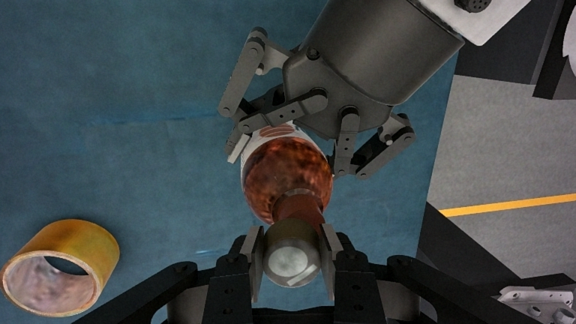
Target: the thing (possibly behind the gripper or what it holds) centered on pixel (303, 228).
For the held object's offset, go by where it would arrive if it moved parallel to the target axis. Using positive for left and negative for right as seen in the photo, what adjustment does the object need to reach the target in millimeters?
-9 mm
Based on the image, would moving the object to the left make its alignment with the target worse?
Yes
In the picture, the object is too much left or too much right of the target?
Too much left
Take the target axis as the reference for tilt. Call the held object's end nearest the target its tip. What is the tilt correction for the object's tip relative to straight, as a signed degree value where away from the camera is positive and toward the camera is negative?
-6.9°
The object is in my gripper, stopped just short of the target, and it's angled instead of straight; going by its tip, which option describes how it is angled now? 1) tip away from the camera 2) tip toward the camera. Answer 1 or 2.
1
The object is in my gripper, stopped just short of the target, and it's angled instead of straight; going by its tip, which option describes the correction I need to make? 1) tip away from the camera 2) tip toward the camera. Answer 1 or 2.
2
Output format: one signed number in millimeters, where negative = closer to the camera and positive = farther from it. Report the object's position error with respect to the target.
3
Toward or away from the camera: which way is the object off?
Away from the camera
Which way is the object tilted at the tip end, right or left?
Right
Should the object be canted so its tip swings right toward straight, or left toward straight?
Left
